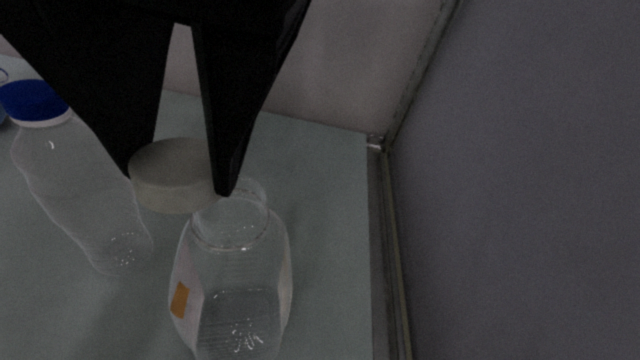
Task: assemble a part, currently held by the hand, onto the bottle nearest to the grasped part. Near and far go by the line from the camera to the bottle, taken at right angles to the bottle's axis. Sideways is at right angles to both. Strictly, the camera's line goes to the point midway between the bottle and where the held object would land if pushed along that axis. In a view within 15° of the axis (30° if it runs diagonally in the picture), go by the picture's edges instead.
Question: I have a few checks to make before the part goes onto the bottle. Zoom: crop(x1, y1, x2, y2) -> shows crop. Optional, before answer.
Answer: crop(90, 60, 350, 320)
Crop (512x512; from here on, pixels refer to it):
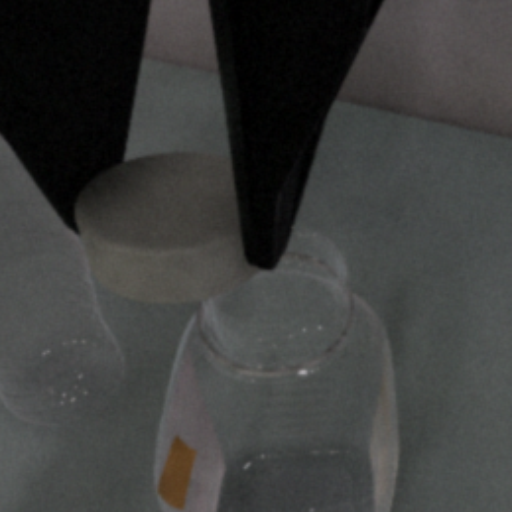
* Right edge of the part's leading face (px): (272, 234)
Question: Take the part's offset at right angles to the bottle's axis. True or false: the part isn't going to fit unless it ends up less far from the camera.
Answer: True
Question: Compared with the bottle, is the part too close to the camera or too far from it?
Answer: Too far
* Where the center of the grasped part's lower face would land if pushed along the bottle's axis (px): (189, 251)
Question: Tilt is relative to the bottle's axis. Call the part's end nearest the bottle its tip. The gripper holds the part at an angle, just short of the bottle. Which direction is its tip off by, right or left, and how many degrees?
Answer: Left, 3 degrees
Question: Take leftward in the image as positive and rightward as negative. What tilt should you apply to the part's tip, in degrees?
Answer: -3°
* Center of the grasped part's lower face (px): (187, 244)
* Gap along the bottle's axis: 0.3 cm
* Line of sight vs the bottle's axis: 41 degrees
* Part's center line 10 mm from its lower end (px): (181, 213)
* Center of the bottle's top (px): (275, 271)
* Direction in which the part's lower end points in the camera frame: [-0.18, 0.77, 0.61]
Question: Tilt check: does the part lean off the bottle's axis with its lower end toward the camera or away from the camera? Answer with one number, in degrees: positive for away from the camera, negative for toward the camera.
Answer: -5
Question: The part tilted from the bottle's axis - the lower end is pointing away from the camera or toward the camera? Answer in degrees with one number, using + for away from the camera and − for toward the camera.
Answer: -5
